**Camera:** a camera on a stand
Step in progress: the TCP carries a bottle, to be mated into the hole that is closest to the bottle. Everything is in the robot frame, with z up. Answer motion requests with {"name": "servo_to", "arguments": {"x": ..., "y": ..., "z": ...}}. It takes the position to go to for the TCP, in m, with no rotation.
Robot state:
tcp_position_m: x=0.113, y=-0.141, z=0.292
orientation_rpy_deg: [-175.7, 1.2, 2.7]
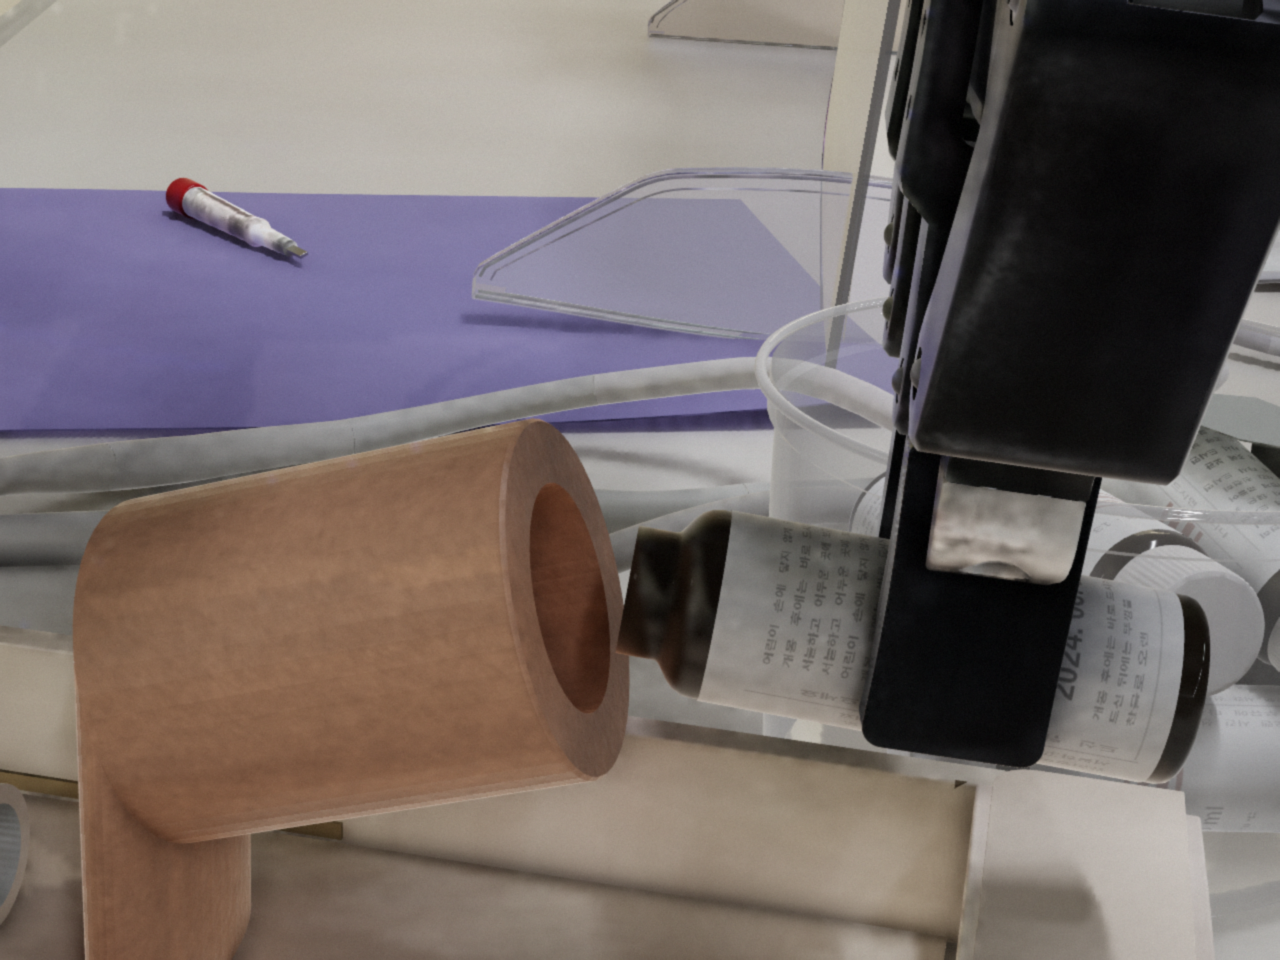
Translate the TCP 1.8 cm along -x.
{"name": "servo_to", "arguments": {"x": 0.095, "y": -0.141, "z": 0.292}}

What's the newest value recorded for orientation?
[-175.7, 1.2, 2.7]
